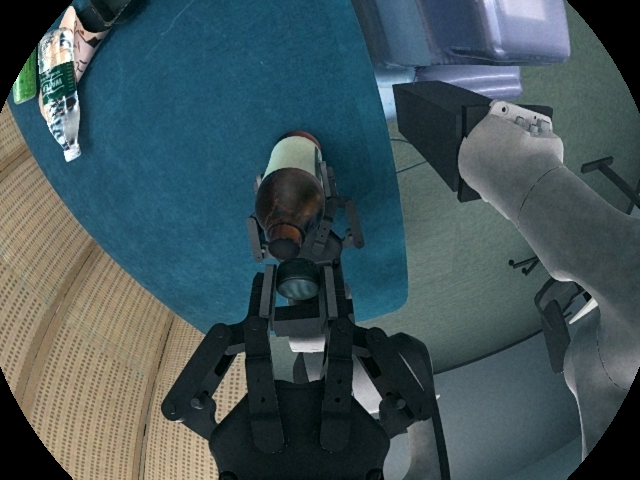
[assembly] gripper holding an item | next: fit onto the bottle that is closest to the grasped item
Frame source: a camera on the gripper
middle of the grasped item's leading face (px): (298, 270)
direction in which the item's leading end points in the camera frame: [-0.04, -0.71, 0.70]
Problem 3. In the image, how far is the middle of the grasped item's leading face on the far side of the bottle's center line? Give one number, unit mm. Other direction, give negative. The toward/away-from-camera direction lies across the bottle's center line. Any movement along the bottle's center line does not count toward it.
-4.4
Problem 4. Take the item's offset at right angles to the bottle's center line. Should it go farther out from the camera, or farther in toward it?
Farther out from the camera, 4.4 mm.
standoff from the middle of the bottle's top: 23.5 mm
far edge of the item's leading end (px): (296, 282)
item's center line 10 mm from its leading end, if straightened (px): (297, 282)
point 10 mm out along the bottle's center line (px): (283, 259)
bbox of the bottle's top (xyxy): [267, 237, 300, 260]
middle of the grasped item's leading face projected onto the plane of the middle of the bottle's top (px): (299, 246)
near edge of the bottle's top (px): (284, 237)
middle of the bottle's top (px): (284, 249)
